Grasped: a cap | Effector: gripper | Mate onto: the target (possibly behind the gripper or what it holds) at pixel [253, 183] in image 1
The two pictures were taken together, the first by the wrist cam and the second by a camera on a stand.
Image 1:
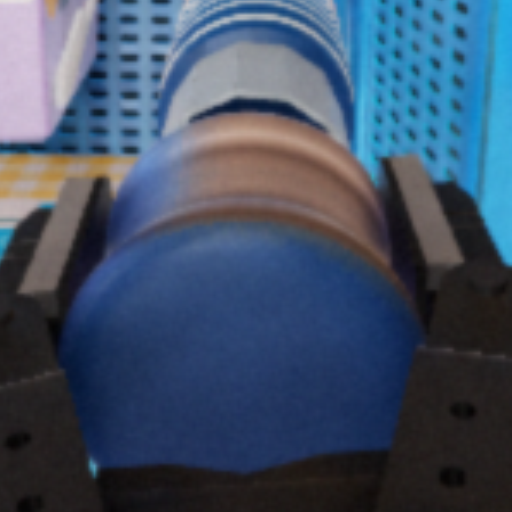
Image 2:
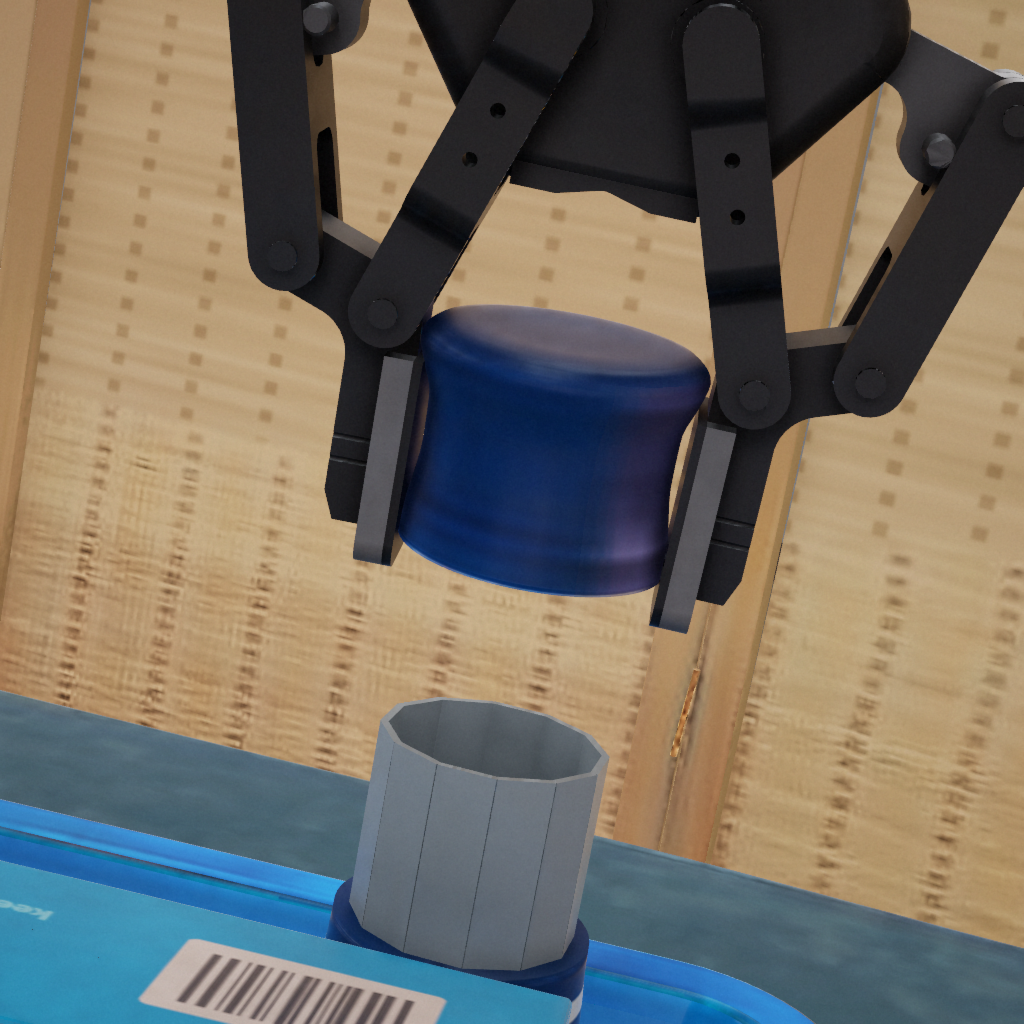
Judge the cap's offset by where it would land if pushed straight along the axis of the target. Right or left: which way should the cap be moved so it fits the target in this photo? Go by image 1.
right
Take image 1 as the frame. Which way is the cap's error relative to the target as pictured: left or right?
Left
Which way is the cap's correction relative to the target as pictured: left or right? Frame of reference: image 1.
Right
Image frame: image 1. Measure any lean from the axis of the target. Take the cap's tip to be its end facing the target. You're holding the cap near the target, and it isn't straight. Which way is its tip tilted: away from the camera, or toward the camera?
toward
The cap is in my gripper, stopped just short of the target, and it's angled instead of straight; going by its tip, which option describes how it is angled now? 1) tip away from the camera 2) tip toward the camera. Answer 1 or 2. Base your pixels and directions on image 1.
2
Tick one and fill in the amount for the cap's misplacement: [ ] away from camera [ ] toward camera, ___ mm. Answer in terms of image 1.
Toward camera, 4.7 mm
